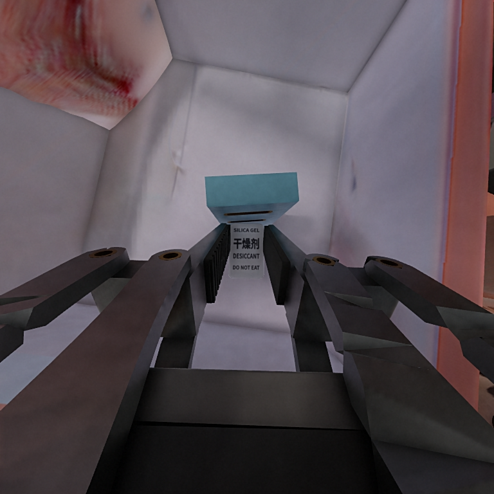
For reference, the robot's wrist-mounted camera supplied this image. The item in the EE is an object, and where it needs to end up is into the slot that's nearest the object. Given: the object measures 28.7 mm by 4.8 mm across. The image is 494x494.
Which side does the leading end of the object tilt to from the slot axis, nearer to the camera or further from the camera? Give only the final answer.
Further
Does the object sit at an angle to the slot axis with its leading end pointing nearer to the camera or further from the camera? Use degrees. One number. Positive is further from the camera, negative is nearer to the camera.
7
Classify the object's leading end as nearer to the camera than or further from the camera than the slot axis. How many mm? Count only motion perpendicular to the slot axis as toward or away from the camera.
Can't tell exactly from this view: somewhere between 17.0 mm nearer and 1.0 mm further. I'd look again from closer, or from another side.
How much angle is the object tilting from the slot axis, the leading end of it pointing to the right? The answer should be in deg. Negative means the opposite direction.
5
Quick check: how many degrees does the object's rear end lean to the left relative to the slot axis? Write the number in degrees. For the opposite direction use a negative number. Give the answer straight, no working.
5
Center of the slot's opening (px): (246, 221)
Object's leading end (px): (246, 223)
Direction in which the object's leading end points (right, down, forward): [0.01, -0.99, 0.14]
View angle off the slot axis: 78°
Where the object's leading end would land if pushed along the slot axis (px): (246, 219)
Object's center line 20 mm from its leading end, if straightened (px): (248, 247)
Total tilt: 8°
